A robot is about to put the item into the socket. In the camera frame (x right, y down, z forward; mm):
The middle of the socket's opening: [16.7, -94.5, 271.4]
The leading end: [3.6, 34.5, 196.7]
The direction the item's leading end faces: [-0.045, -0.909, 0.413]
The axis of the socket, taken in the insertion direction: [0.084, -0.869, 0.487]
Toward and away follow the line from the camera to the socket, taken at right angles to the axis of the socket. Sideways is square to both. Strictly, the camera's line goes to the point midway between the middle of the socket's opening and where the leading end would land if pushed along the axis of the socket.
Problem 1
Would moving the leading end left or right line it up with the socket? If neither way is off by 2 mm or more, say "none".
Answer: none
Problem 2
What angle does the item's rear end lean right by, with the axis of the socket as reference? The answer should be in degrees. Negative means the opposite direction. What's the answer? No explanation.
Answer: 7
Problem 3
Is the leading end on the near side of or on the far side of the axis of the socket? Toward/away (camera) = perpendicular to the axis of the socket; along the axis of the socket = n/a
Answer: near side
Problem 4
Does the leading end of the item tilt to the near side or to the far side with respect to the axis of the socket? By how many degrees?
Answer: 5° to the near side
